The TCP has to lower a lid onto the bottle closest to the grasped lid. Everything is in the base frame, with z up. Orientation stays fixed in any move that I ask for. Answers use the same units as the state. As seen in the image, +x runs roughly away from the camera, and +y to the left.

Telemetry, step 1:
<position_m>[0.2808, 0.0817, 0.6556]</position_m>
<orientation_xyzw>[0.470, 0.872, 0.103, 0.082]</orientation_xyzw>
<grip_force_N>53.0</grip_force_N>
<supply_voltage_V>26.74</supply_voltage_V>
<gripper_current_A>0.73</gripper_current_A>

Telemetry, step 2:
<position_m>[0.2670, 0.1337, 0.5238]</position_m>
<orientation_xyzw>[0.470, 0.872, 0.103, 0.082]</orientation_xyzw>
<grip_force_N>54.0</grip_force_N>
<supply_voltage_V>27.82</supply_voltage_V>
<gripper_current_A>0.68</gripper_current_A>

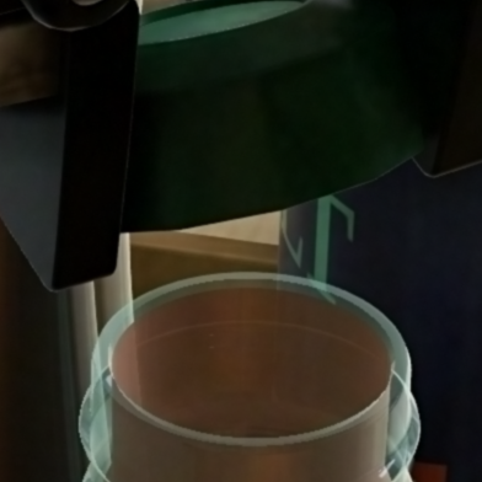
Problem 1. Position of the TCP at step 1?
[0.2808, 0.0817, 0.6556]
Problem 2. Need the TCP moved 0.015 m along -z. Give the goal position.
[0.2670, 0.1337, 0.5088]
